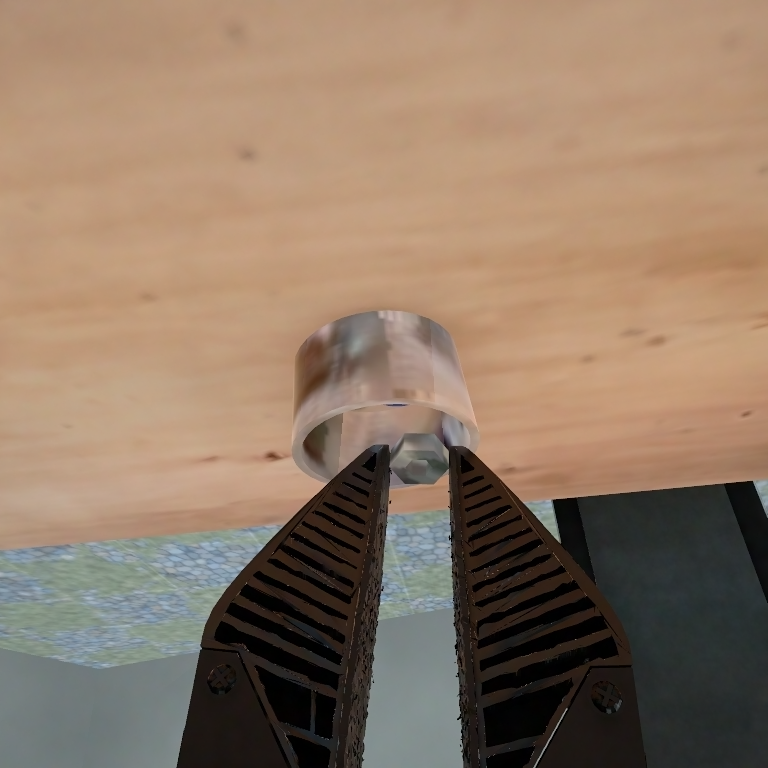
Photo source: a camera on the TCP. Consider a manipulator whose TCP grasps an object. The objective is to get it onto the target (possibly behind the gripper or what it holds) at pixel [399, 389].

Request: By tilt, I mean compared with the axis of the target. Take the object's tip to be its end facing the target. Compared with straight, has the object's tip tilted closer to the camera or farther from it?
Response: Farther from the camera.
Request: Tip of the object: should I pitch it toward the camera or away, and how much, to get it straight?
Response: Toward, 14°
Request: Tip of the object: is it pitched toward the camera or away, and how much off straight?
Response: Away, 14°
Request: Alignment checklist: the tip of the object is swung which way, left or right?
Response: right
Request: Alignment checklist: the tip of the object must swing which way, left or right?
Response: left
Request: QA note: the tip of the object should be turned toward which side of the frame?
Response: Left
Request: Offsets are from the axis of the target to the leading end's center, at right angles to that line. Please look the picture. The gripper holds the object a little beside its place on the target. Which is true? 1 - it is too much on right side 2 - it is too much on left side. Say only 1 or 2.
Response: 1
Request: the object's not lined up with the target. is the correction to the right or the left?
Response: to the left
